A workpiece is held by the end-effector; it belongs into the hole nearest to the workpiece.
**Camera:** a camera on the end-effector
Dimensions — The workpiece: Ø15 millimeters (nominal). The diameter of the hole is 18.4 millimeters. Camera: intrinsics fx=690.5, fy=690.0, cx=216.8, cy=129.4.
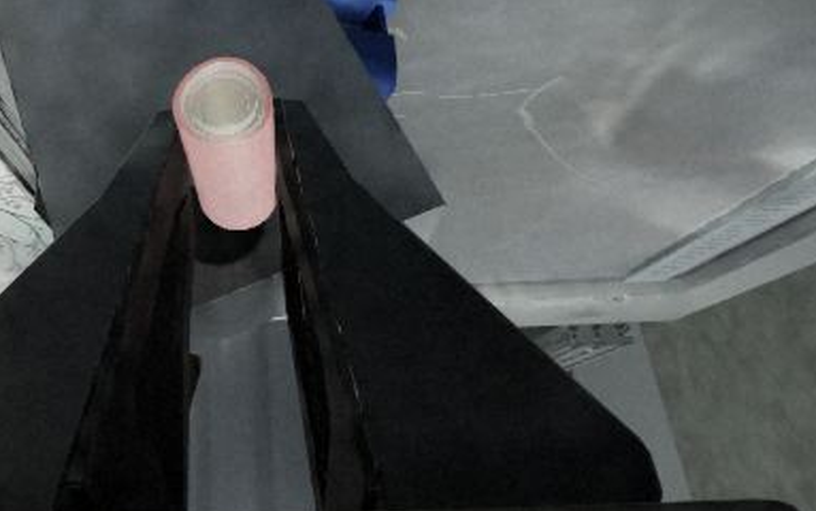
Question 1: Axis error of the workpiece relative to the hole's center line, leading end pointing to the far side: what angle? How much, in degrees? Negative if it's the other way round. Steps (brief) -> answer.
If it were straight, the workpiece would be seen about 22° from end-on
It's seen about 24° from end-on
Its tail end leans 24 - 22 = 2° to the far side, so its leading end points to the near side
=> -2
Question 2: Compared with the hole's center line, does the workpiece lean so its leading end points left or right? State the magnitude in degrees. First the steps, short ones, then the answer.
Leading end at [238, 193]
30 mm back along its center line: [225, 115]
If it were straight, that would be at [223, 120]
The difference has a component of 3.4 px right
At about 6.55 px/mm, that's 3.4 / 6.55 = 0.5 mm
Its tail end leans asin(0.5 / 30) = 1° that way, so its leading end points left
=> 1° left
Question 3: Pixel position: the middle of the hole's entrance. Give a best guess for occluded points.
[218, 219]
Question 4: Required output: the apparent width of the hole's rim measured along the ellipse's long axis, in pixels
94
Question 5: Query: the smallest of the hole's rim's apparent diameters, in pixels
88
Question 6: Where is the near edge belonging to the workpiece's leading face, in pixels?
[247, 229]
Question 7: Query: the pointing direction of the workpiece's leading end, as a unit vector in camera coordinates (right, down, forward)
[0.09, 0.48, 0.87]
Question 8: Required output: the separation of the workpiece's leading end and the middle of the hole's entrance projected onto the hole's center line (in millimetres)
6.0
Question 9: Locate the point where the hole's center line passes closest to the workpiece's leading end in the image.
[215, 208]
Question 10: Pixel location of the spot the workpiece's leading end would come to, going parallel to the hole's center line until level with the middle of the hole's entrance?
[240, 204]
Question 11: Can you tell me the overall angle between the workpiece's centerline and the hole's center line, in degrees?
2
